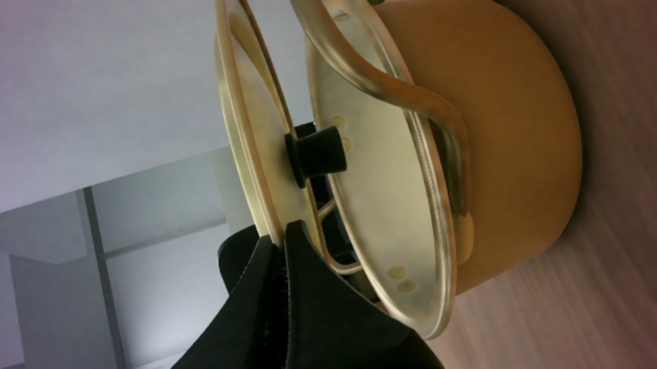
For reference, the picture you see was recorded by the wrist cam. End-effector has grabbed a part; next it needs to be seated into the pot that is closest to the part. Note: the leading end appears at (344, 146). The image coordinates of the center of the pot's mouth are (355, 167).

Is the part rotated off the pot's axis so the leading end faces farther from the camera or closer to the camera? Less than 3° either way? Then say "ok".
closer
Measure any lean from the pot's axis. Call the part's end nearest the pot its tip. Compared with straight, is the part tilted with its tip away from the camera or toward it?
It's tilted with its tip toward the camera.
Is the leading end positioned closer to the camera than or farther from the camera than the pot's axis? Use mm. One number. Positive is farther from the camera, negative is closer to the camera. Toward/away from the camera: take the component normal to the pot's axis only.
-1.2
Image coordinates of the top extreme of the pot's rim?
(312, 15)
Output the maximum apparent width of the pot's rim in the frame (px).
329
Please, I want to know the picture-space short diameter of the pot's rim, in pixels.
88
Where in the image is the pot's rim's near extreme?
(416, 158)
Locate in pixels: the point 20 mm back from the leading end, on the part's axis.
(304, 157)
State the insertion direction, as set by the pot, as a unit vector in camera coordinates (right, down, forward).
[0.95, -0.28, 0.17]
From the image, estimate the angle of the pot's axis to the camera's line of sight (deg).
76
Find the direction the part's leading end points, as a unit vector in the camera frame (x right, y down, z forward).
[0.96, -0.27, -0.03]
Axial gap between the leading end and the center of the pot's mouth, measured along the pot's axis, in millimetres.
2.8 mm
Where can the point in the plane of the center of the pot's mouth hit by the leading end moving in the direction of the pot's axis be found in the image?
(349, 144)
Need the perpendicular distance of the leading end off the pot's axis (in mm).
11.8
